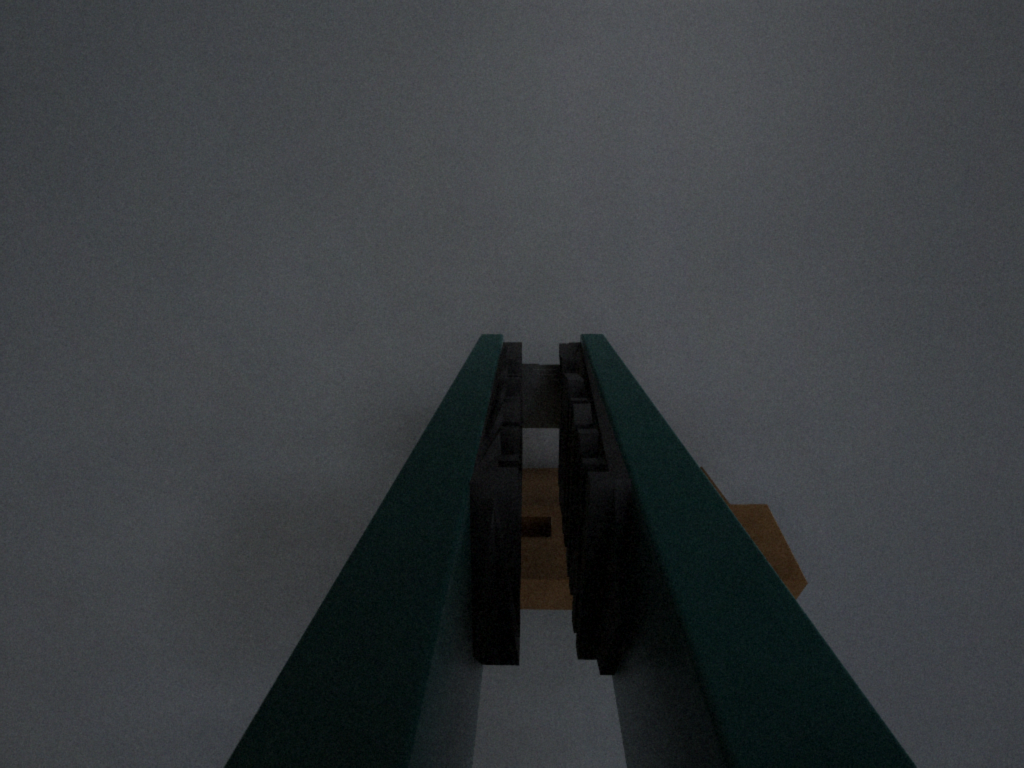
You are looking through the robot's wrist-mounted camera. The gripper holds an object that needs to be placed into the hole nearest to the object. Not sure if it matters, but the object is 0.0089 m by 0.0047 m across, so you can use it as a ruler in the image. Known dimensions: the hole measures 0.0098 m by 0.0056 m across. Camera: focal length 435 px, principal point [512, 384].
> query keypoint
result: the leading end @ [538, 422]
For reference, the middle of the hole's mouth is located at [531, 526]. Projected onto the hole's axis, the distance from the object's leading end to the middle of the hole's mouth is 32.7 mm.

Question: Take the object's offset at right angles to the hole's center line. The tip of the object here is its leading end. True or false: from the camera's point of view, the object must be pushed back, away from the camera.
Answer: False
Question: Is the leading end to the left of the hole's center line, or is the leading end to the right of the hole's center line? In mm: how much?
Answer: Right, 2.4 mm
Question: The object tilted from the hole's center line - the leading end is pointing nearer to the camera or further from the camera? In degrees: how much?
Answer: Nearer, 13°
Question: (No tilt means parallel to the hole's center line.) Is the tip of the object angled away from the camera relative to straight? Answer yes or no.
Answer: no
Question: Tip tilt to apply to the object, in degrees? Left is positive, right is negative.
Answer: -2°
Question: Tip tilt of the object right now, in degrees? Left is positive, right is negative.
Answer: +2°
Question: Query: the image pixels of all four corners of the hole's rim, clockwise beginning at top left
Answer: [511, 516], [551, 516], [551, 536], [510, 536]
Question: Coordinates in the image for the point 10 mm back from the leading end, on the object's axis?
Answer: [539, 376]
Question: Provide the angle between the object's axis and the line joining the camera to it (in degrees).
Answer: 60°
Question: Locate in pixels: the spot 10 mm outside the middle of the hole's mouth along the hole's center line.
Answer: [530, 501]
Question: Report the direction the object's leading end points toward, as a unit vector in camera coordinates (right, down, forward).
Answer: [0.02, 0.91, 0.42]
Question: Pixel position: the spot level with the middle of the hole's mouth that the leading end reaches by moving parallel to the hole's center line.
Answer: [540, 519]
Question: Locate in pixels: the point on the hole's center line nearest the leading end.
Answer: [526, 429]
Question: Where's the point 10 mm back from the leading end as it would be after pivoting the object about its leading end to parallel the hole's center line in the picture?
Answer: [537, 383]
